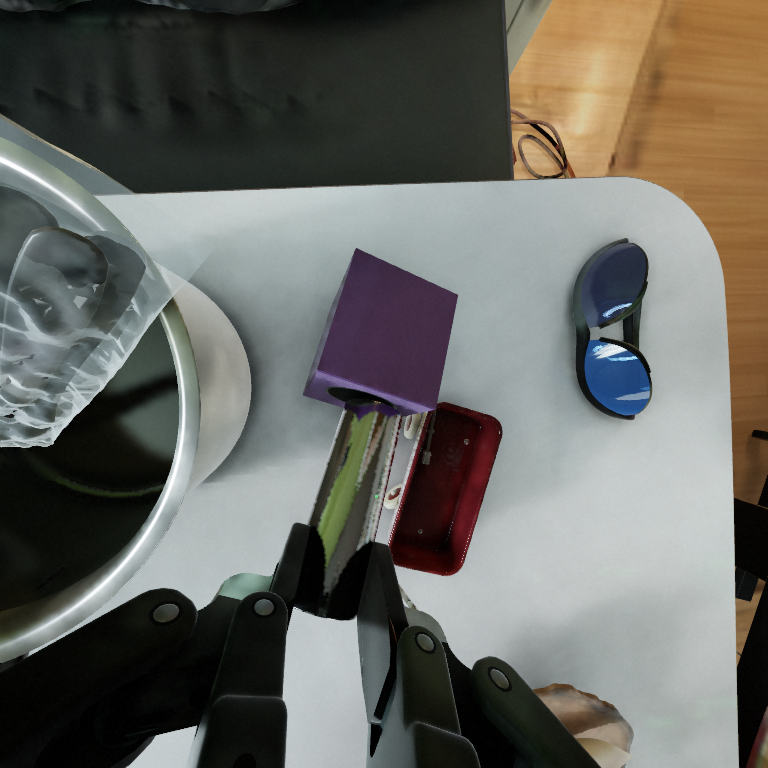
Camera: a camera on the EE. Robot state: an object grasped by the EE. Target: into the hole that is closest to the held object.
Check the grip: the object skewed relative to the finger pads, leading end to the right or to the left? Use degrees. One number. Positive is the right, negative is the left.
0
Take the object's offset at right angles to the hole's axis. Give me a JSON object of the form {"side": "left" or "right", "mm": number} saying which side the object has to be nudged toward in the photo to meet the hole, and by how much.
{"side": "left", "mm": 7}
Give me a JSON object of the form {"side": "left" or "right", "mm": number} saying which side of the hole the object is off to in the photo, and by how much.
{"side": "right", "mm": 7}
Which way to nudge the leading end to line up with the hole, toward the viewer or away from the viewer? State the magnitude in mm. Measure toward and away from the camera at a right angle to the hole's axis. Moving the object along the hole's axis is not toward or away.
Hard to tell from this view: somewhere between 6 mm toward and 4 mm away. I'd look again from closer, or from another side.
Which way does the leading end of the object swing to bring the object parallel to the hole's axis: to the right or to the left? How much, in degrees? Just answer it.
Left, 1 degree
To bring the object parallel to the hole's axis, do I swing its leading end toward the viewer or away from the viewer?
Toward
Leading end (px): [373, 411]
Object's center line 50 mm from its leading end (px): [342, 524]
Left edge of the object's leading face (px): [345, 403]
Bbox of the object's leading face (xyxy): [345, 398, 402, 423]
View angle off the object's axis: 70 degrees
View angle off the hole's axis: 78 degrees
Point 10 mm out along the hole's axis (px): [355, 420]
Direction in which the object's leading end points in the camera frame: [0.24, -0.87, 0.43]
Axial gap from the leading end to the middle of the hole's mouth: 3 mm
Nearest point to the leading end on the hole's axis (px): [358, 406]
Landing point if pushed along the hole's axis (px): [375, 404]
